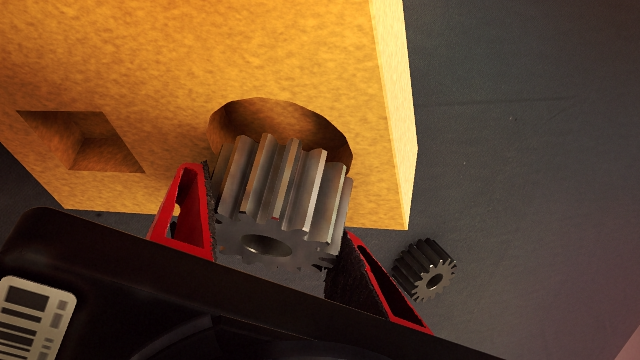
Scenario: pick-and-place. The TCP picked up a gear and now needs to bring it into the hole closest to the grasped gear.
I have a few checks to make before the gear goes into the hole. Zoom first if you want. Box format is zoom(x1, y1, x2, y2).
zoom(180, 30, 440, 290)
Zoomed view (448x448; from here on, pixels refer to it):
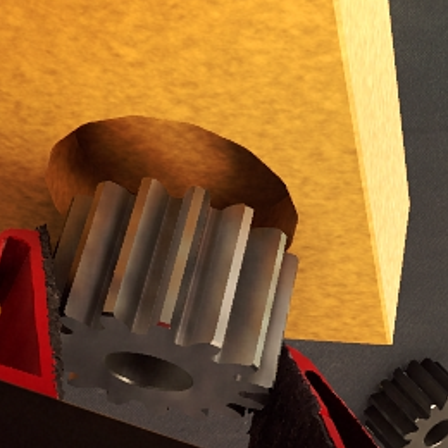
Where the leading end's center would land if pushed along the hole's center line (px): x=185, y=233
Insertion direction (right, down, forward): [0.19, -0.81, 0.55]
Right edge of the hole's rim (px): x=294, y=240
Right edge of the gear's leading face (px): x=296, y=275
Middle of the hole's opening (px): x=170, y=205

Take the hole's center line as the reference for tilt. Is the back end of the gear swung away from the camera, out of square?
Yes

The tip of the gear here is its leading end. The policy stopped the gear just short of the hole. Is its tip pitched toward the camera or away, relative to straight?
Its tip is pitched toward the camera.
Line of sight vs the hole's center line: 54°
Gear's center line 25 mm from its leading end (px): x=148, y=371

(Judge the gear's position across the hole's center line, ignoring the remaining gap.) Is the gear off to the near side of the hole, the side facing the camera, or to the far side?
far

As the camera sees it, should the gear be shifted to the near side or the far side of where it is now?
the near side
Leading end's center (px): x=182, y=243
